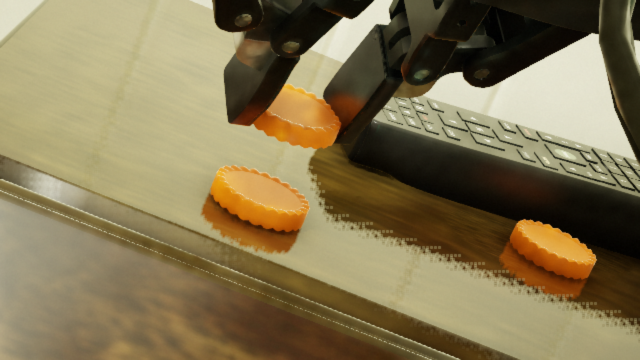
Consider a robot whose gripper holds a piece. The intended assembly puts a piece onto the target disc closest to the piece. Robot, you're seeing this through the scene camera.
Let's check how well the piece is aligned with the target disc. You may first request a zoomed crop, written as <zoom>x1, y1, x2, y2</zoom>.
<zoom>180, 50, 400, 270</zoom>
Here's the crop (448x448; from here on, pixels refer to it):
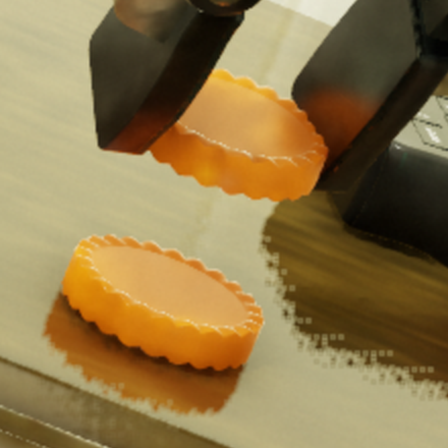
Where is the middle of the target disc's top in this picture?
(171, 282)
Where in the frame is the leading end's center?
(218, 149)
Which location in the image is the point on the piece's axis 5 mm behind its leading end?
(229, 121)
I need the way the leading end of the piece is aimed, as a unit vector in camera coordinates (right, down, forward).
[-0.35, 0.84, 0.41]
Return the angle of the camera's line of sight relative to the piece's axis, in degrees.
67
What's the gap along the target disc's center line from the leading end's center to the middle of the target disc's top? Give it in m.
0.0227 m
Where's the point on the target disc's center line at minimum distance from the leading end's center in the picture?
(224, 154)
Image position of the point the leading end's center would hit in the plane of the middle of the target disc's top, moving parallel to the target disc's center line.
(165, 276)
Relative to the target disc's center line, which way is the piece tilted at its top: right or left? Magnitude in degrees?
1° left
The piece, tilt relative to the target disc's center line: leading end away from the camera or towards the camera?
Away
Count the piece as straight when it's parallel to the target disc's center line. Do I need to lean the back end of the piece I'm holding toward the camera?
No.
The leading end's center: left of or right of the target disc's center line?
Left
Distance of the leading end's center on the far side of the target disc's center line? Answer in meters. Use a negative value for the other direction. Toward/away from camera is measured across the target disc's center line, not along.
0.0014
